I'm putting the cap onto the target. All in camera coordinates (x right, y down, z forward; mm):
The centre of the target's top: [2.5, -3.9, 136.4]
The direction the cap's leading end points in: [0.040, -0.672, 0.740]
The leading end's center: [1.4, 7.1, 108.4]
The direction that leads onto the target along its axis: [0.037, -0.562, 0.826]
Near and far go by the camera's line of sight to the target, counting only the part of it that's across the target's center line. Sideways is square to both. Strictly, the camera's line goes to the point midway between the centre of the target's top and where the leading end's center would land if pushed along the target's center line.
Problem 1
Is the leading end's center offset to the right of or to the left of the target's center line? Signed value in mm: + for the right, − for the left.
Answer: -0.3
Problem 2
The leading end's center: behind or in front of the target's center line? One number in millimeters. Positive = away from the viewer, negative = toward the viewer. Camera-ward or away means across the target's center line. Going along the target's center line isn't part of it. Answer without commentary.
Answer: -6.6
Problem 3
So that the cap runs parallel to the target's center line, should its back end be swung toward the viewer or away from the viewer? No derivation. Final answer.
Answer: Toward
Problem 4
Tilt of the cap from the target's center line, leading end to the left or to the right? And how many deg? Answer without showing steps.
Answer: 0 degrees
